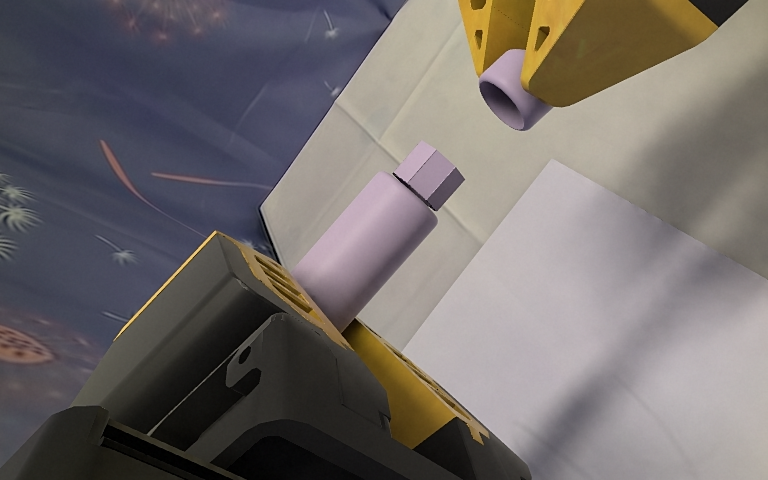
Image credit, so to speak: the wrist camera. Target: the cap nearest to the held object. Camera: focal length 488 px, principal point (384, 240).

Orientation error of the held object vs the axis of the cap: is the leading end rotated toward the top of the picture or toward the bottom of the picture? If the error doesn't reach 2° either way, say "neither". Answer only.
up
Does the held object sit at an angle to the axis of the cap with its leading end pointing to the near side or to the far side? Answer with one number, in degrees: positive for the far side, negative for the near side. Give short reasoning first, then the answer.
If it were straight, the held object would be seen about 80° from end-on
It's seen about 81° from end-on
Its tail end leans 81 - 80 = 1° to the far side, so its leading end points to the near side
Answer: -1
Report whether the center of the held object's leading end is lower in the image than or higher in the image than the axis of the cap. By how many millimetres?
0.0 mm
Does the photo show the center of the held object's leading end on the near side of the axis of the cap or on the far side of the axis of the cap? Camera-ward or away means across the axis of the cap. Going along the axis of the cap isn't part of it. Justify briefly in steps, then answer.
Leading end at (441, 160), cap at (501, 105)
Gap along the axis ≈ 26.2 mm
Pushed straight in, it lands at (513, 94)
Its miss has a component of 15.8 px to the near side
Scale that way ≈ 1.29 px/mm
Offset = 15.8 / 1.29 = 12.2 mm
Answer: near side
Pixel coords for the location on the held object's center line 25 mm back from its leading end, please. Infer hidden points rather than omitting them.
(380, 229)
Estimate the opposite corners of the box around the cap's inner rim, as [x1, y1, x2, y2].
[479, 81, 524, 129]
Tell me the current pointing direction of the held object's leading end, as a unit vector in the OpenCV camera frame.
[0.66, -0.75, -0.04]
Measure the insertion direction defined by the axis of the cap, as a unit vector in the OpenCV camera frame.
[0.74, -0.68, -0.01]
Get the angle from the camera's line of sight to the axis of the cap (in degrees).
71
